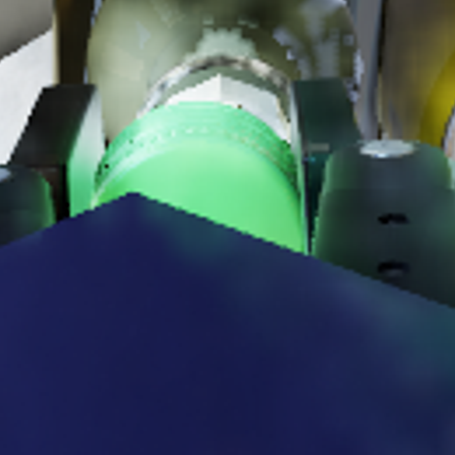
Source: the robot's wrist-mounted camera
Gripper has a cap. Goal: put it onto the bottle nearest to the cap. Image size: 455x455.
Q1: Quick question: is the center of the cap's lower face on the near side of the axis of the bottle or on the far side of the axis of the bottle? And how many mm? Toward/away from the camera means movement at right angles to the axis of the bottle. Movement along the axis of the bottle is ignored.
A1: 0.3 mm to the near side
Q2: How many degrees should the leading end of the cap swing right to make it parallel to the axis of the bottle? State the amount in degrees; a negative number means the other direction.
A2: 0.3
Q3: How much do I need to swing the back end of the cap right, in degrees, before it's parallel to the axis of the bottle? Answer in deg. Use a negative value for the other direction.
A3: -0.3
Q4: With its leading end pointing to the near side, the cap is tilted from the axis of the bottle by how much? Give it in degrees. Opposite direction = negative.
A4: -0.1
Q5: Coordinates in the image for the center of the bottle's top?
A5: [223, 175]
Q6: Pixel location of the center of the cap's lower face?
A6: [199, 203]
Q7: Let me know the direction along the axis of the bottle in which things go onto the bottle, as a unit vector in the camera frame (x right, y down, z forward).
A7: [-0.02, -0.11, 0.99]
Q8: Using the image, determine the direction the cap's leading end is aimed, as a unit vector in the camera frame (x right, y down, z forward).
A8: [-0.03, -0.11, 0.99]
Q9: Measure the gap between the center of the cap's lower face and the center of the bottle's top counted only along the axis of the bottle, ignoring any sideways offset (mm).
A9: 12.8
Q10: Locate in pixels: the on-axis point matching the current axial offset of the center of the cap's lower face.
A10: [223, 205]
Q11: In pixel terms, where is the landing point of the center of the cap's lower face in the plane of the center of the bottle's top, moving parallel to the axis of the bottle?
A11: [200, 173]
